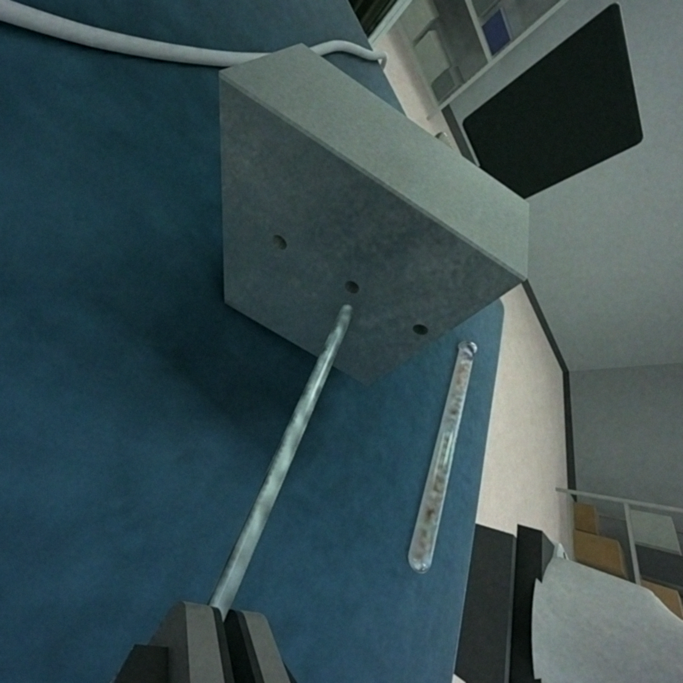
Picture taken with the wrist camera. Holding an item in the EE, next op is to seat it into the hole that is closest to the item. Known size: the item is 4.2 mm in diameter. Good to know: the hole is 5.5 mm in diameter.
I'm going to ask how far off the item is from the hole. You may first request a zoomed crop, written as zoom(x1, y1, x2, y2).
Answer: zoom(270, 250, 380, 360)
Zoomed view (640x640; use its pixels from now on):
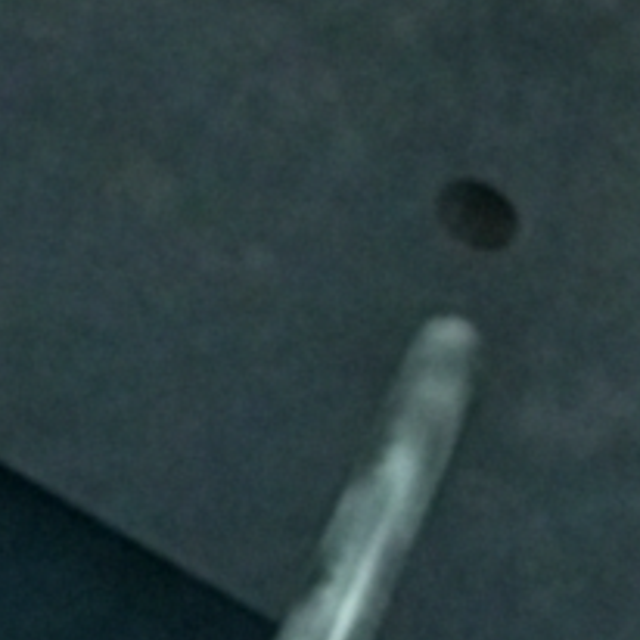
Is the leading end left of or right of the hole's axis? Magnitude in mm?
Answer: right, 2.4 mm
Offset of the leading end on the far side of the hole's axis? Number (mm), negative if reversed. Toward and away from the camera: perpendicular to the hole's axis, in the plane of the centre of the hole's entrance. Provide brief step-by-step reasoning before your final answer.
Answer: Leading end at [458, 334], hole at [477, 215]
Gap along the axis ≈ 7.5 mm
Pushed straight in, it lands at [504, 249]
Its miss has a component of 16.1 px away from the camera
Scale that way ≈ 11.64 px/mm
Offset = 16.1 / 11.64 = 1.4 mm
Answer: +1.4
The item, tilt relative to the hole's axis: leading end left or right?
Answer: left
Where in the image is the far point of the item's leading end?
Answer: [446, 354]
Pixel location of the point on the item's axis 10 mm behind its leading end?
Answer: [400, 466]
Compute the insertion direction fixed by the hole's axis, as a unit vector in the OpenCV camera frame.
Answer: [0.39, -0.75, 0.54]
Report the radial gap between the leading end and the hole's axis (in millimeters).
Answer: 2.8 mm
